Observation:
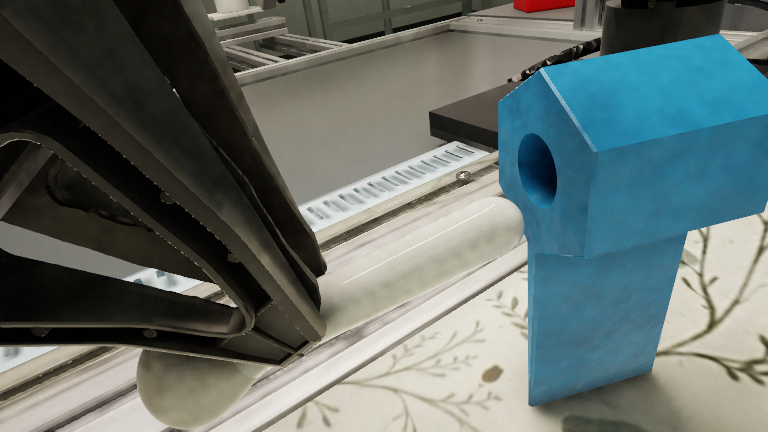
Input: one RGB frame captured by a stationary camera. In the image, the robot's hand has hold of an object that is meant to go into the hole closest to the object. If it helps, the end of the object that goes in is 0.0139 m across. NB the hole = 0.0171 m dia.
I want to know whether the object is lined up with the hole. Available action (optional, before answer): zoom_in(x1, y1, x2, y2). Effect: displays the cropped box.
zoom_in(370, 20, 760, 410)
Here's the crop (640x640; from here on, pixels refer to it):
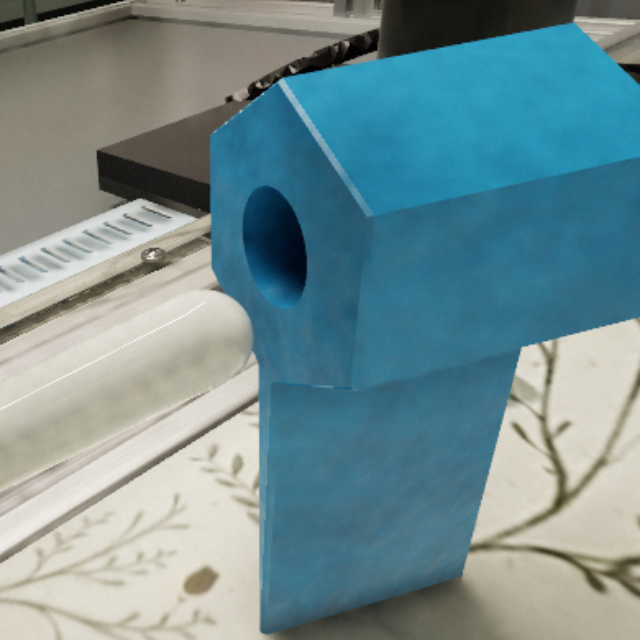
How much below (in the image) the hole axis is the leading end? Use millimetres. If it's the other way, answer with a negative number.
+8.3
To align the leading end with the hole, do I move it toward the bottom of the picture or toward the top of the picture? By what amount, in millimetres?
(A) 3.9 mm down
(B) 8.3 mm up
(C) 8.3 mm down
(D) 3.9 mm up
B
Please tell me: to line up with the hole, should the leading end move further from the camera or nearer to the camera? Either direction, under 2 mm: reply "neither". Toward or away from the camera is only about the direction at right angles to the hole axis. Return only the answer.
neither
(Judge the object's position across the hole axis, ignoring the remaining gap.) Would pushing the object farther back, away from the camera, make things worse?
No
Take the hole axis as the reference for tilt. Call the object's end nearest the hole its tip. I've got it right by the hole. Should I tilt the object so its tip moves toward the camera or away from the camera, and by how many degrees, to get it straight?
Tip away from the camera, 18°
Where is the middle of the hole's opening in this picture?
(272, 247)
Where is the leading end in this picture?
(248, 315)
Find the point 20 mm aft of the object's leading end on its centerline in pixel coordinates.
(114, 380)
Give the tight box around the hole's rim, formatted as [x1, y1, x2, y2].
[242, 185, 307, 308]
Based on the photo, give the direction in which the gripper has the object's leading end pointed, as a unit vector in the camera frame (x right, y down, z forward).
[0.88, -0.45, -0.17]
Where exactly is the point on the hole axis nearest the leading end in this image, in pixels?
(229, 257)
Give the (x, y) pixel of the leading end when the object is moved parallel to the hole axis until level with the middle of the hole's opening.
(291, 305)
